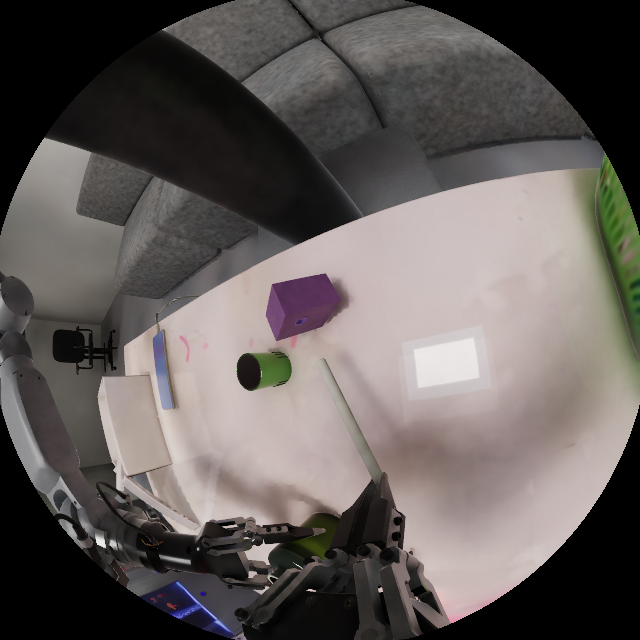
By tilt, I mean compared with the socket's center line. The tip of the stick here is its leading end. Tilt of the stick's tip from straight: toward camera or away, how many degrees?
Away, 11°

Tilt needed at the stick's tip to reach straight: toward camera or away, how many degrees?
Toward, 11°

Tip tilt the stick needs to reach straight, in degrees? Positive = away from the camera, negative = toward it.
-11°
